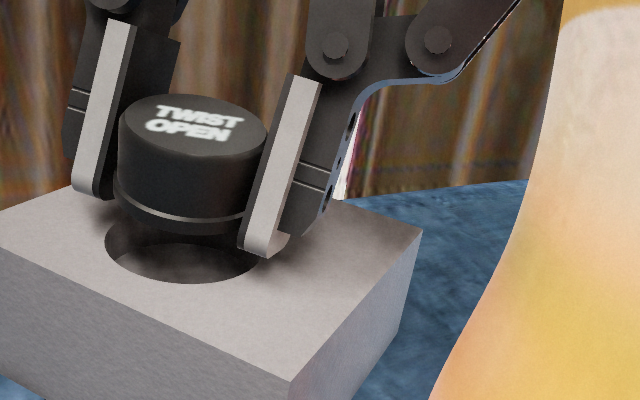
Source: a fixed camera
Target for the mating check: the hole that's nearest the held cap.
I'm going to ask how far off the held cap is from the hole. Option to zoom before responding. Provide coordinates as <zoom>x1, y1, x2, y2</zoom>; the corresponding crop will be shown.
<zoom>60, 70, 320, 330</zoom>
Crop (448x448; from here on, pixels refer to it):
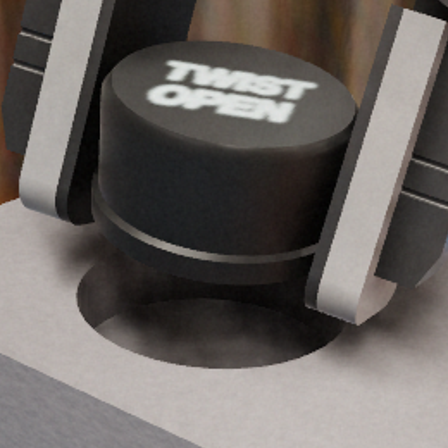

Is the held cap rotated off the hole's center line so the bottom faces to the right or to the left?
Left

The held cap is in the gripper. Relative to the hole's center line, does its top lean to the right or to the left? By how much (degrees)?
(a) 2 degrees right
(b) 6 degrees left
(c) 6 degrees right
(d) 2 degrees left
a

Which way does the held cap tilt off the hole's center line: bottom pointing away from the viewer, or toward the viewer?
Away

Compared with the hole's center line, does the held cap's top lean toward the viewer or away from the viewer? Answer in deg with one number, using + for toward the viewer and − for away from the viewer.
7

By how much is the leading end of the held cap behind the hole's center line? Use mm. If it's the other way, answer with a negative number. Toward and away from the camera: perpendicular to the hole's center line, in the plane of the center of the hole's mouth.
-0.2

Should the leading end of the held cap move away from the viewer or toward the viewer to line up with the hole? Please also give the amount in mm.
0.2 mm away
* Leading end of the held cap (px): (225, 211)
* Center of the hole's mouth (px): (216, 296)
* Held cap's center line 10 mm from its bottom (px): (233, 142)
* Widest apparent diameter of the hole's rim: 274 px
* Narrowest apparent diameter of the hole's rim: 130 px
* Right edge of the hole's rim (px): (349, 305)
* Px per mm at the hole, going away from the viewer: 3.6
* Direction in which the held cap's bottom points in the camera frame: [-0.20, 0.84, 0.49]
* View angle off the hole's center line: 61 degrees
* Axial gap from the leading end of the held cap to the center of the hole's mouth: 12.6 mm
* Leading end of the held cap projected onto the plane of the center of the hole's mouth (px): (217, 297)
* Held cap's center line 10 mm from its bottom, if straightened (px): (231, 138)
